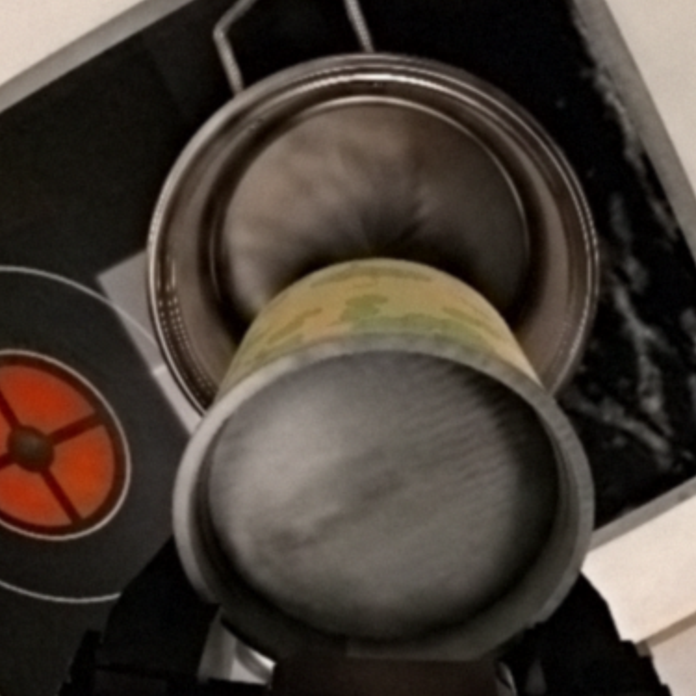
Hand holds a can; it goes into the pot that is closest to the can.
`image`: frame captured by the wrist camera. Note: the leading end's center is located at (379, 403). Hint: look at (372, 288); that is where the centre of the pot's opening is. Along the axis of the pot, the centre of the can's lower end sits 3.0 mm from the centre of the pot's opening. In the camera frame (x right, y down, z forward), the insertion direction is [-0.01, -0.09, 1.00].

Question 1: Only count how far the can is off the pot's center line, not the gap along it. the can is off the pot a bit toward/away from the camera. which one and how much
away, 25 mm

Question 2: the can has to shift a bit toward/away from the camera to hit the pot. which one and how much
toward, 25 mm

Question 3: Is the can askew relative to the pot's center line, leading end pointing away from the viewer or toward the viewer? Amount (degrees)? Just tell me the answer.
1° away
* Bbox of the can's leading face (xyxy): [230, 259, 525, 529]
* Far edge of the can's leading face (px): (380, 530)
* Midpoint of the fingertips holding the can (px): (368, 575)
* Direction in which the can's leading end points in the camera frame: [-0.01, -0.09, 1.00]
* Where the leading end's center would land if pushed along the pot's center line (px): (378, 398)
